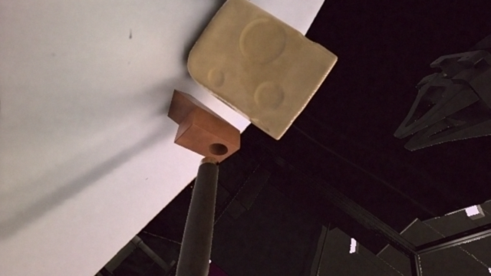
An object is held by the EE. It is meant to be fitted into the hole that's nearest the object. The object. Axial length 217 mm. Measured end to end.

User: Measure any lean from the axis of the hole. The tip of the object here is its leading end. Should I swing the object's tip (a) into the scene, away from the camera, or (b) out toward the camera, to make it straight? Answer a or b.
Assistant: b
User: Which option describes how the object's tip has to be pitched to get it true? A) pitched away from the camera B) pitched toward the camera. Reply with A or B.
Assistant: B
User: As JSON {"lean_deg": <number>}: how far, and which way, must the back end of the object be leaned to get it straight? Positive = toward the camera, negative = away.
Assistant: {"lean_deg": -15}
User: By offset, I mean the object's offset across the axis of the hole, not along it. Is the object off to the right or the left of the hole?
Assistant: It's off to the left.
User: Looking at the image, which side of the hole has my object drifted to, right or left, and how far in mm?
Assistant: Left, 7 mm
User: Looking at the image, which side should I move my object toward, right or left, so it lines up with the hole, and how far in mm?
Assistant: Right, 7 mm
